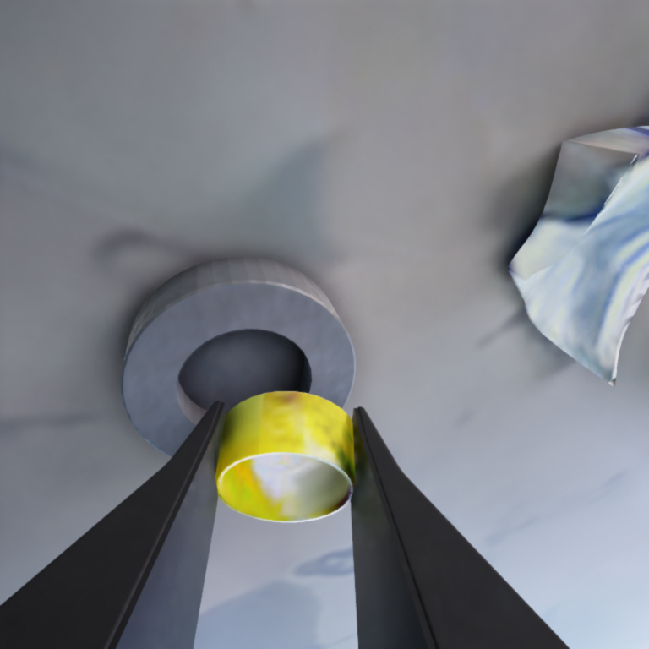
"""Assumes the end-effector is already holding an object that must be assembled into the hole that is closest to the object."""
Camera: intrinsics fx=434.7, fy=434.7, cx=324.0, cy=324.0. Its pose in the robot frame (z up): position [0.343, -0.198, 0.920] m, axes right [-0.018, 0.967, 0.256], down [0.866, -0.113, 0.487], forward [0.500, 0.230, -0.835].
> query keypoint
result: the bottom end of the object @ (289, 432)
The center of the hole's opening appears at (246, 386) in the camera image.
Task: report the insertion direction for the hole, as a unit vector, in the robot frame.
[0.00, 0.00, -1.00]

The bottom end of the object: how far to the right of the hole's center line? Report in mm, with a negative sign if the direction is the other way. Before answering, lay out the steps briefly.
Leading end at (289, 432), hole at (246, 386)
Gap along the axis ≈ 17.6 mm
Pushed straight in, it lands at (278, 394)
Its miss has a component of 29.7 px right
Scale that way ≈ 3.19 px/mm
Offset = 29.7 / 3.19 = 9.3 mm
Final answer: 9.3

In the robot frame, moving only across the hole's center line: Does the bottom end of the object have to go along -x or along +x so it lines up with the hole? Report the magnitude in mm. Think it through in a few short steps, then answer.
Move right ≈ -9.3 mm, along [-0.12, 0.99, 0.00]
Move to the far side ≈ -6.2 mm, along [0.99, 0.12, 0.00]
x: -9.3 × -0.12 + -6.2 × 0.99 = -5.0 mm
Final answer: -x, 5.0 mm

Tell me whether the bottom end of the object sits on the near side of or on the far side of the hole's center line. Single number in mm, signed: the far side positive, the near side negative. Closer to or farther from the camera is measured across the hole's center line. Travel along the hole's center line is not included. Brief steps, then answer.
Leading end at (289, 432), hole at (246, 386)
Gap along the axis ≈ 17.6 mm
Pushed straight in, it lands at (278, 394)
Its miss has a component of 15.4 px to the far side
Scale that way ≈ 2.47 px/mm
Offset = 15.4 / 2.47 = 6.2 mm
Final answer: 6.2

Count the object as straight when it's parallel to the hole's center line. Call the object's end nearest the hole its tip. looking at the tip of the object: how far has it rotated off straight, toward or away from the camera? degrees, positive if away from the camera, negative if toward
-9°

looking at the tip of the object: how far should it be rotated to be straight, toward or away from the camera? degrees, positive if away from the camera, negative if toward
+9°

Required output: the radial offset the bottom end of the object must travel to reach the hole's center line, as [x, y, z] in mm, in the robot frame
[-5.1, -10.0, 0.0]

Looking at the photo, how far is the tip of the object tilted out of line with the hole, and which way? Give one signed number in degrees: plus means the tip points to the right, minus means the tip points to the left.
15°

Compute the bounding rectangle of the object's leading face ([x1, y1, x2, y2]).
[222, 388, 355, 468]

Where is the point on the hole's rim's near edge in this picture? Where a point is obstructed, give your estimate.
(232, 330)

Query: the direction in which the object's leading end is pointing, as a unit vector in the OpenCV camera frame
[0.00, -0.65, 0.76]

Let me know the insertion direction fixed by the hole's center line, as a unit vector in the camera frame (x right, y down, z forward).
[-0.26, -0.49, 0.83]

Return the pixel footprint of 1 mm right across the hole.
3.3

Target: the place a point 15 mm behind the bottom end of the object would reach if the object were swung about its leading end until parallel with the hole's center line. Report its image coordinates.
(300, 472)
